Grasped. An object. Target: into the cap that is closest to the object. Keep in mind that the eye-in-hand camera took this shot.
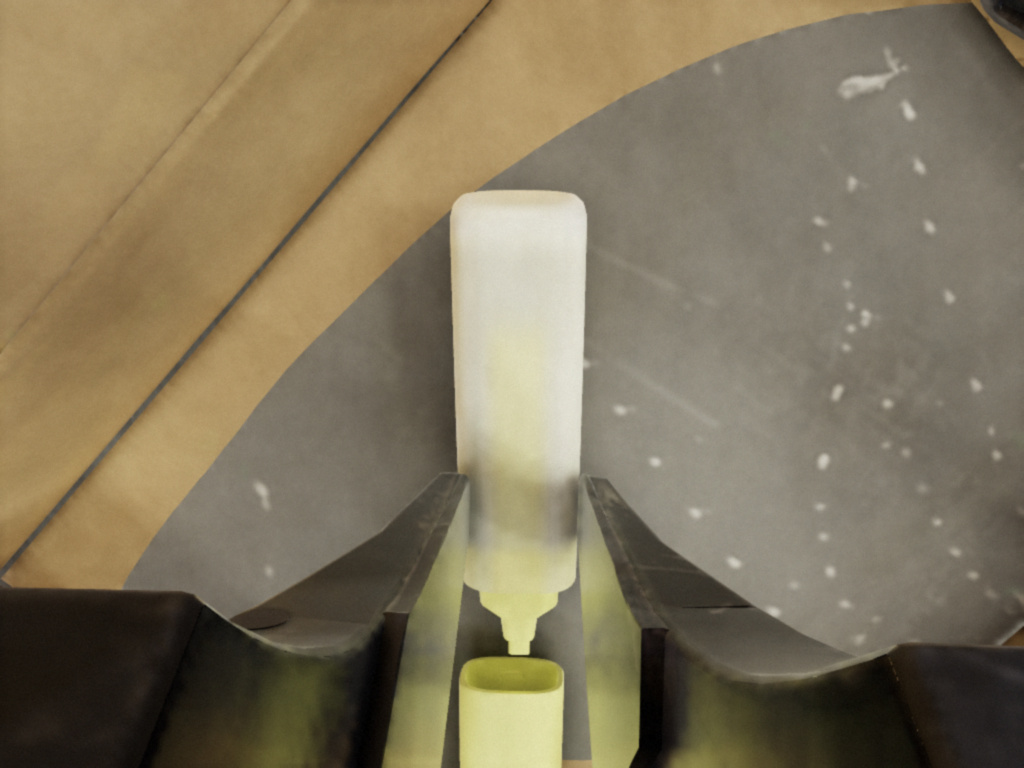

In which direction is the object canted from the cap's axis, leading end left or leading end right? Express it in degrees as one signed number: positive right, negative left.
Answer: 1
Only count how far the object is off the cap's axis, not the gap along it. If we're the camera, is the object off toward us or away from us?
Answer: toward us
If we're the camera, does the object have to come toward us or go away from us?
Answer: away from us
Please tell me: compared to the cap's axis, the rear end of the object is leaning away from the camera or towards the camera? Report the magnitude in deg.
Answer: 16° towards
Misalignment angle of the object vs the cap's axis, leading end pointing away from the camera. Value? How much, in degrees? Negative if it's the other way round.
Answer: 16
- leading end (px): [519, 652]
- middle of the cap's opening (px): [511, 674]
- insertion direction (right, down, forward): [-0.01, 0.99, 0.16]
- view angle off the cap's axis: 60°
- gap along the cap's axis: 8 mm
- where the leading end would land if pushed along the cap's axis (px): [518, 684]
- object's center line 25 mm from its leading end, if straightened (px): [520, 544]
